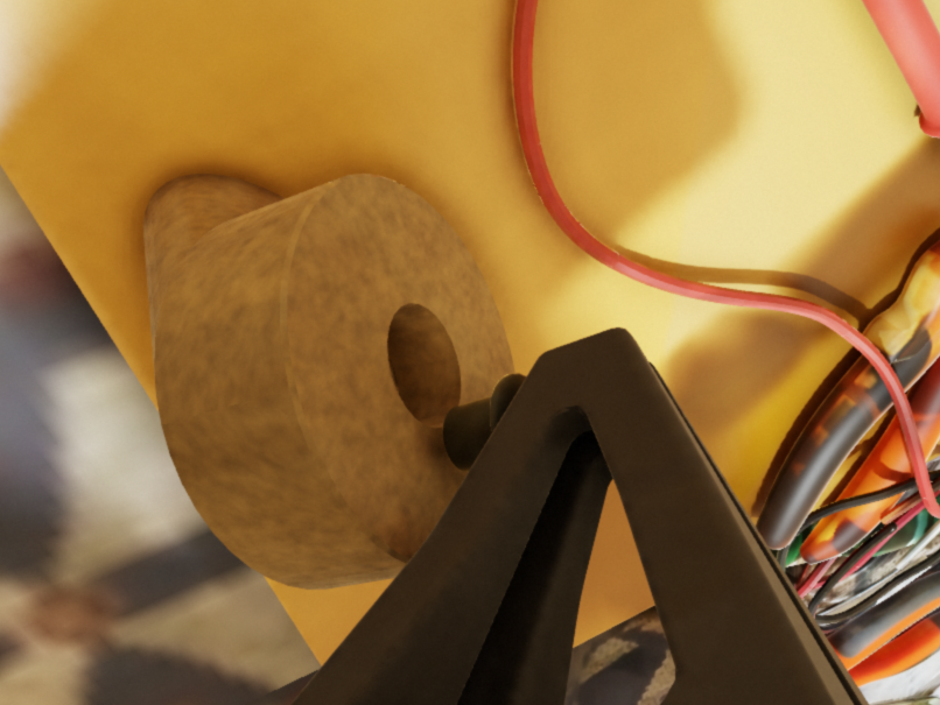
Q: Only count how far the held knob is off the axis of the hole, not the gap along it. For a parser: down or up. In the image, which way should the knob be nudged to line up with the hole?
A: up
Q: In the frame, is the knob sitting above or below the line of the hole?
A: Below
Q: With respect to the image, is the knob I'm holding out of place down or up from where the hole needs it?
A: down
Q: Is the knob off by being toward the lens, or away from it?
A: Toward the lens, 1 mm.
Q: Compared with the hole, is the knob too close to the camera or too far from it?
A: Too close
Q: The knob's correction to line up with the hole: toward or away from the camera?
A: Away
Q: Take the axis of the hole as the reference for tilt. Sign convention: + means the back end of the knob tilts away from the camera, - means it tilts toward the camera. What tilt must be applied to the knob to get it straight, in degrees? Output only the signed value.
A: +5
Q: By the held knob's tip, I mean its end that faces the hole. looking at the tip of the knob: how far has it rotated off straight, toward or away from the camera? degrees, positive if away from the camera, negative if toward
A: +5°
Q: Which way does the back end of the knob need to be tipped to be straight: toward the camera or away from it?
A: The back end needs to be tipped away from the camera.
